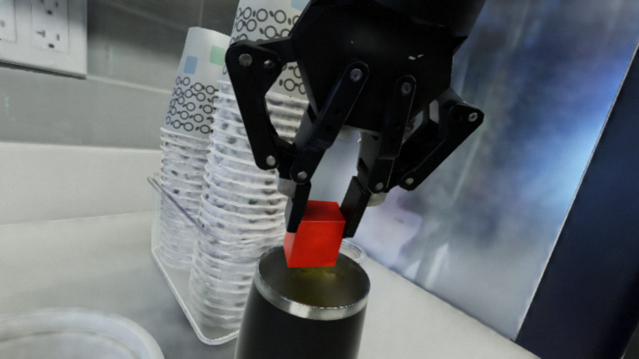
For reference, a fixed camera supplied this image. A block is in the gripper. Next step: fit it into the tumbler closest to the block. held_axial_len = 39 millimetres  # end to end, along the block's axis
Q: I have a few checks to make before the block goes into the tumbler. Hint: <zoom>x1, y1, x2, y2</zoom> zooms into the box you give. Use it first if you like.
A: <zoom>190, 139, 410, 359</zoom>
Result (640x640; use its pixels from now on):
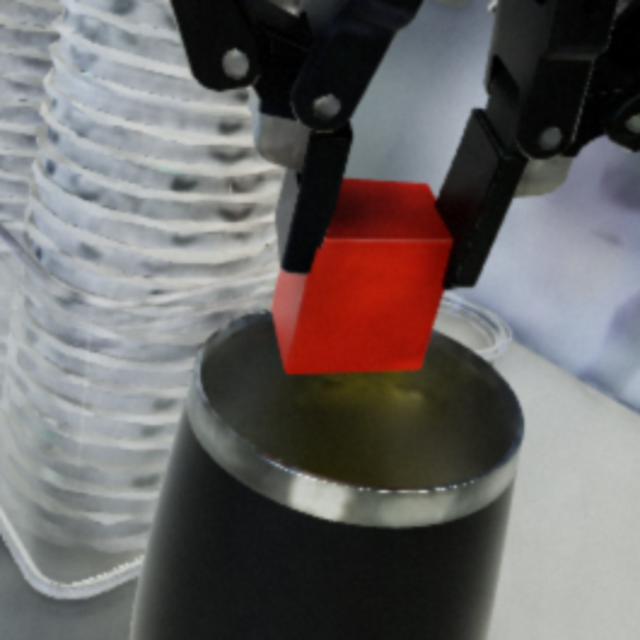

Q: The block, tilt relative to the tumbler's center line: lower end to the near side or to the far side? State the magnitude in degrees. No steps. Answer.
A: 3° to the far side

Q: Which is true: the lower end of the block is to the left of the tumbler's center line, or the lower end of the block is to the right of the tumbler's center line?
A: left

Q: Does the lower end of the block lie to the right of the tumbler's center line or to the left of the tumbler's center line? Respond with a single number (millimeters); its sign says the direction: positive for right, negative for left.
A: -6.3

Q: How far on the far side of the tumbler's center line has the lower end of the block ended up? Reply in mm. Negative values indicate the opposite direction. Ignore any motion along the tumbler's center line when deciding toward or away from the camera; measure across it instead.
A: +9.8

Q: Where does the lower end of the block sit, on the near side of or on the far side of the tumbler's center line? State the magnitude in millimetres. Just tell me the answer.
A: 9.8 mm to the far side
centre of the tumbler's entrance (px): (360, 382)
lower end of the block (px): (343, 339)
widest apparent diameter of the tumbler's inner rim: 322 px
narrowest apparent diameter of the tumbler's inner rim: 174 px
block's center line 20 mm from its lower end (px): (359, 268)
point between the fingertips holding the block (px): (371, 254)
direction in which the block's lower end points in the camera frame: [-0.21, 0.94, 0.26]
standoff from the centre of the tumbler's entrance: 4.7 mm
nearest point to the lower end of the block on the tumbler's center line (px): (364, 364)
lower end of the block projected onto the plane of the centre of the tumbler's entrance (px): (339, 356)
